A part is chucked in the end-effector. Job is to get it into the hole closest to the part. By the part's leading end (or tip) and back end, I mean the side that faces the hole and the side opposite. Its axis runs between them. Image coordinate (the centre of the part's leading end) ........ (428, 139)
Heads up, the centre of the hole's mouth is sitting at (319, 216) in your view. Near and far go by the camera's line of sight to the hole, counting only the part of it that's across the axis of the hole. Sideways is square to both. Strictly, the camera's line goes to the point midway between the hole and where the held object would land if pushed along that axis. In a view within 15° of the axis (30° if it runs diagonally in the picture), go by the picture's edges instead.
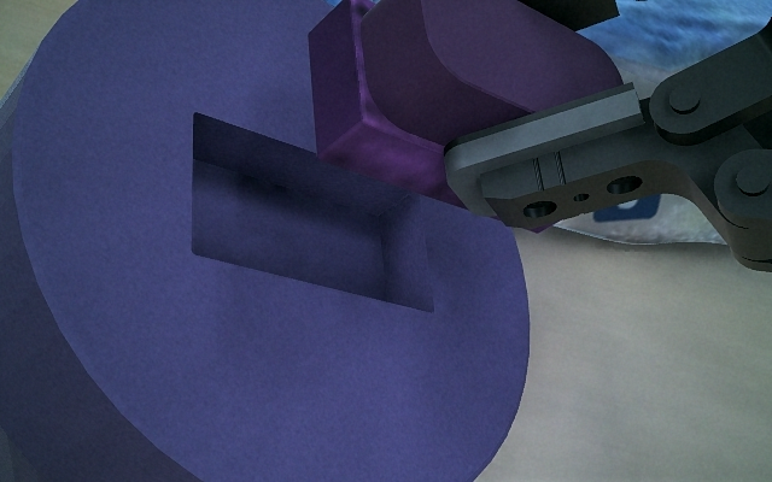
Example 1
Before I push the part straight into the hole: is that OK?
Not yet. Move the part 6.4 mm nearer to the camera. Then guide it straight in.
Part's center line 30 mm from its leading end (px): (529, 64)
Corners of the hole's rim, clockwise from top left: (192, 109), (419, 188), (434, 313), (191, 253)
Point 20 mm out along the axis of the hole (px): (372, 178)
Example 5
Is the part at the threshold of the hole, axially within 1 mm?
No
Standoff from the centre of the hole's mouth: 34.1 mm
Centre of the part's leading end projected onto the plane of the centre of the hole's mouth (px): (335, 207)
